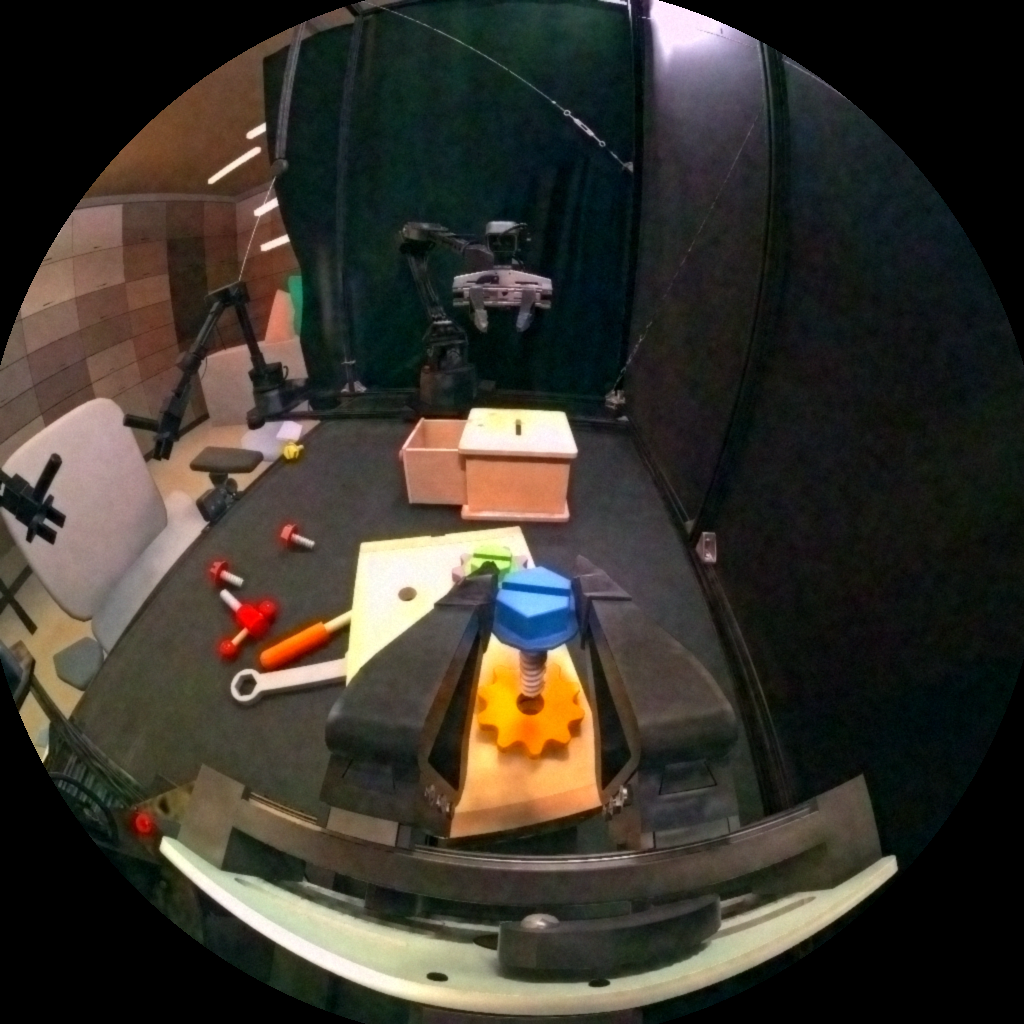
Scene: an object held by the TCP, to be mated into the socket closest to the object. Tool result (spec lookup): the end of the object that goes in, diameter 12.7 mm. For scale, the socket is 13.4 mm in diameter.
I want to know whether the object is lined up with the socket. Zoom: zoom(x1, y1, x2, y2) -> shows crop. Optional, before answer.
zoom(450, 610, 580, 740)
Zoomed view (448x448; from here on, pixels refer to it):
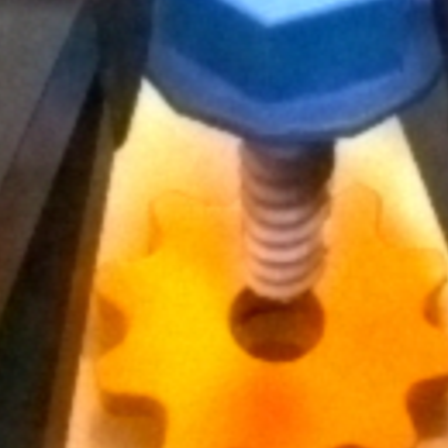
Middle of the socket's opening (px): (277, 319)
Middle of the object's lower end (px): (283, 267)
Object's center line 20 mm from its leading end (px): (286, 174)
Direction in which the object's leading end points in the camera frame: [0.02, 0.88, 0.47]
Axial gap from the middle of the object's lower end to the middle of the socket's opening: 16.7 mm
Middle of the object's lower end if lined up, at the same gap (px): (286, 267)
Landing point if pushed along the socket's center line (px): (274, 319)

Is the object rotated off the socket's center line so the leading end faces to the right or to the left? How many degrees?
5° right

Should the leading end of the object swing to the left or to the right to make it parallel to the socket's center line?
Left

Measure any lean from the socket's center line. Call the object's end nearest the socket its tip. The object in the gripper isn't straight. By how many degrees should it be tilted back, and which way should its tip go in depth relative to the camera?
7°, tip away from the camera

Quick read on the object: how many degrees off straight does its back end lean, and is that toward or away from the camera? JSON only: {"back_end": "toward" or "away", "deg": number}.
{"back_end": "away", "deg": 7}
